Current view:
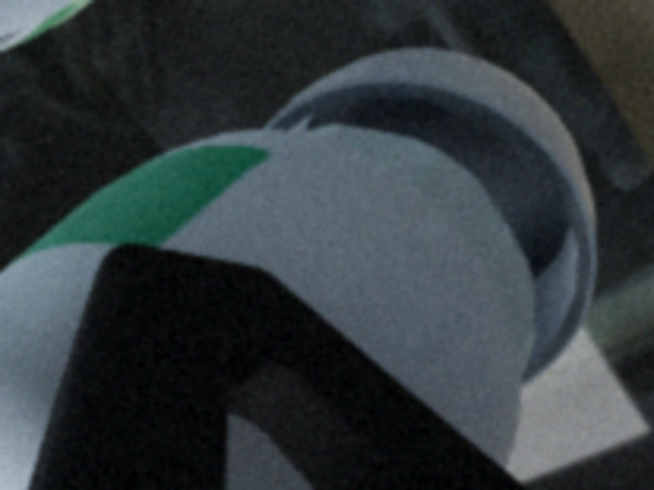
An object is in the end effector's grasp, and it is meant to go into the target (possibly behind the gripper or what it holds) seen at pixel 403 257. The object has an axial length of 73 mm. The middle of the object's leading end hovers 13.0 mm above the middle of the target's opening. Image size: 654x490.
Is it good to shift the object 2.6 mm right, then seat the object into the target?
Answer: Not yet. Tilt the object's tail end 12° right and 4° farther from the camera, pivoting on its leading end. Then make that move, and slide it straight in.
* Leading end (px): (365, 295)
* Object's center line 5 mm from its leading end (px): (349, 310)
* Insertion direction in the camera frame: [0.30, -0.39, 0.87]
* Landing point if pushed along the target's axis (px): (387, 247)
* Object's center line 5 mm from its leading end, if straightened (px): (355, 316)
